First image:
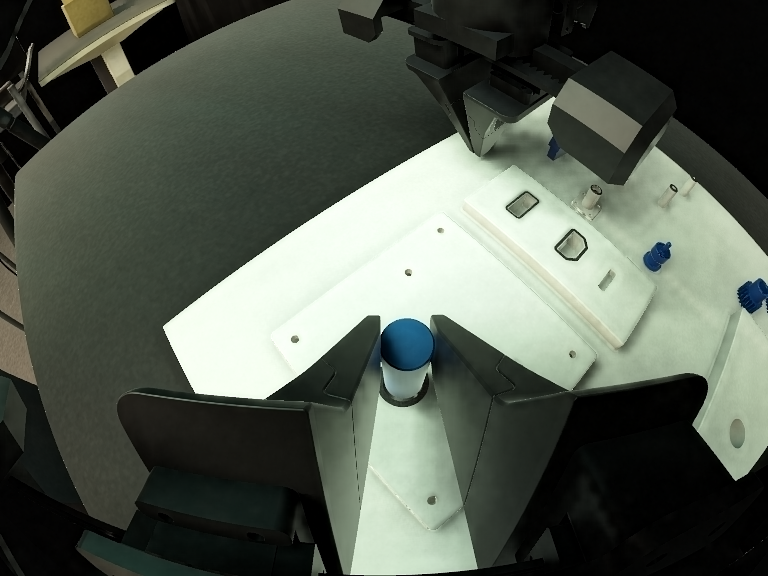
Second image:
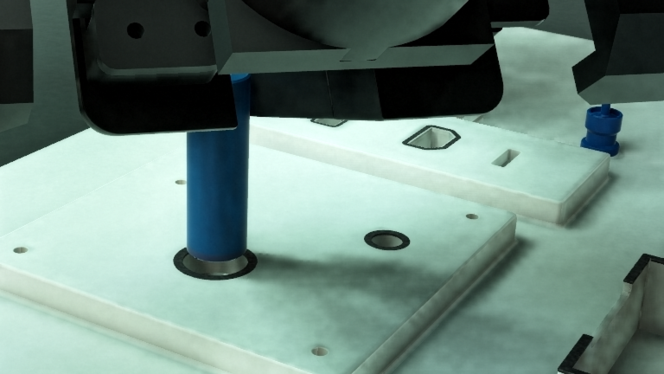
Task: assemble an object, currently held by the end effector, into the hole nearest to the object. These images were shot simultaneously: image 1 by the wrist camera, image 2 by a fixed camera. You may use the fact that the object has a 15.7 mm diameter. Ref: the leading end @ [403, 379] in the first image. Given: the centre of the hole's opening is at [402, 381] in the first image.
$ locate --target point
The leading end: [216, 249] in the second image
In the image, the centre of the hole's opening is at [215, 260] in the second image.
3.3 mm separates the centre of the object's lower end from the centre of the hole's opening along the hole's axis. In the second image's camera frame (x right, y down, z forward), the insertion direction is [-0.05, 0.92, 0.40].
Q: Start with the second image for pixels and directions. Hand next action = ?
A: It's lined up and straight, so slide it straight in.
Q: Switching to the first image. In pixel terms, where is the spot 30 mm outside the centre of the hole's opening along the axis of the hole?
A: [405, 361]
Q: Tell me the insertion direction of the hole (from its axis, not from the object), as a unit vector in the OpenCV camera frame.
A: [0.02, 0.47, 0.88]
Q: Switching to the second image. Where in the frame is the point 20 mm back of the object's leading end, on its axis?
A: [217, 179]
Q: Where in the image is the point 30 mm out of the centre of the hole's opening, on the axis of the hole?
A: [217, 154]
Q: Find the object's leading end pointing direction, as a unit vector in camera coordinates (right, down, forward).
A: [-0.05, 0.91, 0.42]
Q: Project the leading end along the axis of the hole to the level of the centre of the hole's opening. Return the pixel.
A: [216, 260]
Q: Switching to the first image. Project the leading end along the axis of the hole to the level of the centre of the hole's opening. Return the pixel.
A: [403, 381]
